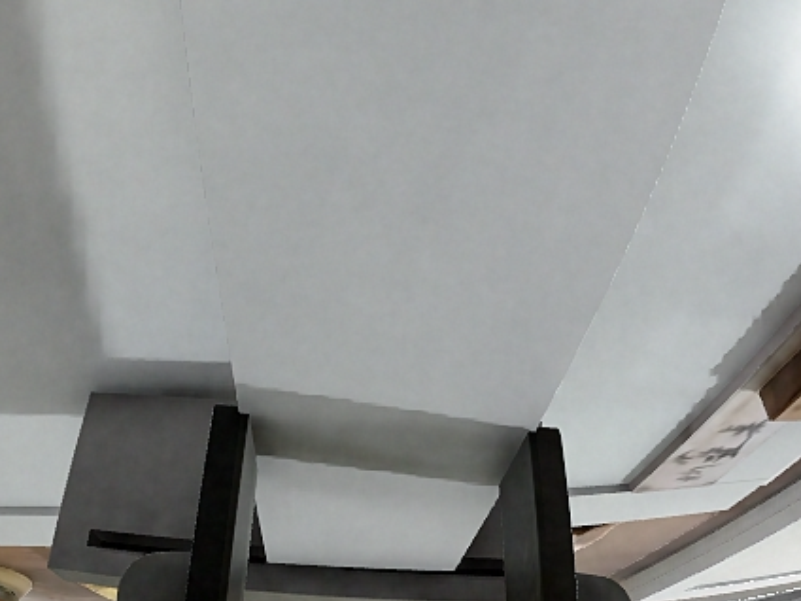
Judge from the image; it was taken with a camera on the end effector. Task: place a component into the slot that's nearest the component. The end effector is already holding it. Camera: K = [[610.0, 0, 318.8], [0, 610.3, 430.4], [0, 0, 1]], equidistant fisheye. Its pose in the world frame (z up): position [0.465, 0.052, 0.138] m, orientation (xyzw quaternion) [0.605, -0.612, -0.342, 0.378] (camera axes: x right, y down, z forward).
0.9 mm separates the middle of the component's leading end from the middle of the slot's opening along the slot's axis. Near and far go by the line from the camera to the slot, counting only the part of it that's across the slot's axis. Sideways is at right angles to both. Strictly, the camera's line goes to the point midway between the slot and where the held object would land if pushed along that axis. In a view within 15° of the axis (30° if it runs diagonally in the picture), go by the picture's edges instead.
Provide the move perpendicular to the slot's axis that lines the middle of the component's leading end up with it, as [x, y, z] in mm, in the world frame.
[0.0, -21.3, 2.7]

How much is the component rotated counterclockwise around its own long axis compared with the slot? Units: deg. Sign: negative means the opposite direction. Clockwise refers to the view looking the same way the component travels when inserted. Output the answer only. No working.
0

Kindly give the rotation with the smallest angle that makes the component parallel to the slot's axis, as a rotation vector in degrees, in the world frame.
[0, -4, 0]

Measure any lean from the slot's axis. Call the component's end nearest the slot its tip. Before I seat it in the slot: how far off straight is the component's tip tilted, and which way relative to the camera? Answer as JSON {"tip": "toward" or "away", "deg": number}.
{"tip": "toward", "deg": 3}

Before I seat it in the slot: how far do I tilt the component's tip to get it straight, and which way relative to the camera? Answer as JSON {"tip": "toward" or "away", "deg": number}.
{"tip": "away", "deg": 3}

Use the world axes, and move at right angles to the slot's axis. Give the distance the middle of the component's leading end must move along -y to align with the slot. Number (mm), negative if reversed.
21.3

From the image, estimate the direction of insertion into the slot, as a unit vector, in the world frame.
[-1.00, 0.00, 0.00]

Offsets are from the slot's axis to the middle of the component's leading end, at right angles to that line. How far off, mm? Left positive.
19.7 mm

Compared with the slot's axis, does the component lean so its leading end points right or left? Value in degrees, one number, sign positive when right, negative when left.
2

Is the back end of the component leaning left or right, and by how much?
Left, 2°

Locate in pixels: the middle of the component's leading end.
(361, 559)

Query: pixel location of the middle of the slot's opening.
(434, 565)

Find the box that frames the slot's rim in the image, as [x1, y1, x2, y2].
[340, 551, 523, 576]

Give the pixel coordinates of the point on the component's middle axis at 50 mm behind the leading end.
(378, 478)

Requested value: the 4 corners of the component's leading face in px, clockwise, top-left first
(268, 546), (453, 555), (453, 570), (267, 562)

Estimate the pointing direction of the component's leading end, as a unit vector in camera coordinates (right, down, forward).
[-0.01, 0.54, 0.84]

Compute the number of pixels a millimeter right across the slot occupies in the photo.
3.4

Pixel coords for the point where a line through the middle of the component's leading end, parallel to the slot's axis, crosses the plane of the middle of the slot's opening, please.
(361, 560)
